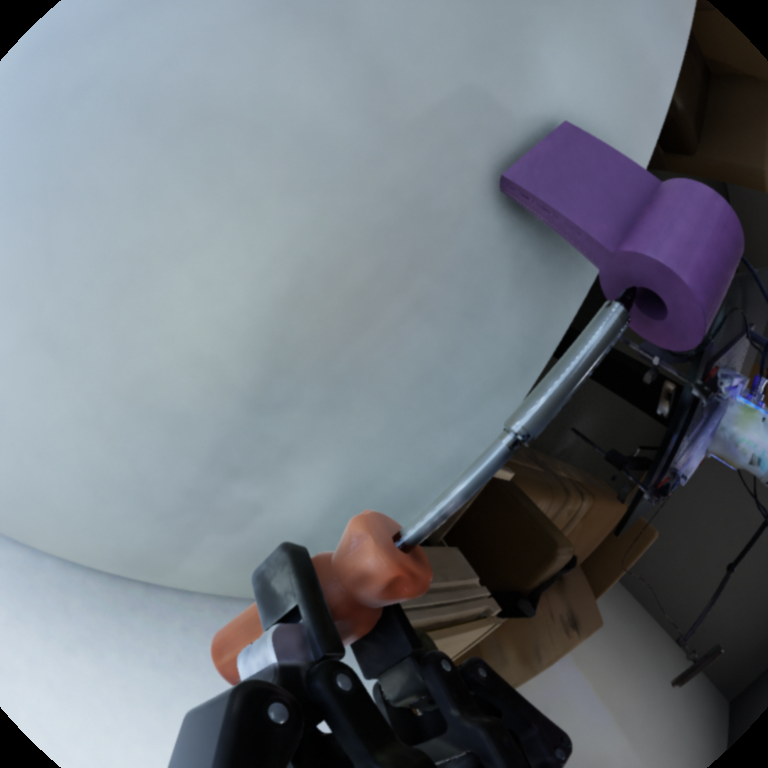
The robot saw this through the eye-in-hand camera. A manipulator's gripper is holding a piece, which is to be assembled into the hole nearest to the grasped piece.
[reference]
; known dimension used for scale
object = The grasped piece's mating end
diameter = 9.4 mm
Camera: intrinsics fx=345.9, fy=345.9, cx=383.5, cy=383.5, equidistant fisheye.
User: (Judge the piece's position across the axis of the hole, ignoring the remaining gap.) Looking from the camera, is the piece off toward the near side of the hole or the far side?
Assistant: Near side
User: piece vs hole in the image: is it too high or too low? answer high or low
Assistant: high
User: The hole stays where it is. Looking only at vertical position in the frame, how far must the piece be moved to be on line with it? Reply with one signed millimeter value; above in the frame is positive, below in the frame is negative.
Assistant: -7 mm
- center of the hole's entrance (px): (649, 304)
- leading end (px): (635, 287)
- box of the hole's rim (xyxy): [632, 286, 667, 320]
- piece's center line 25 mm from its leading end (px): (593, 345)
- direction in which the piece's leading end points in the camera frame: [0.69, -0.72, -0.07]
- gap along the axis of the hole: 1 mm
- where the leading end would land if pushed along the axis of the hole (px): (636, 285)
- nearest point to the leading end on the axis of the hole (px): (648, 305)
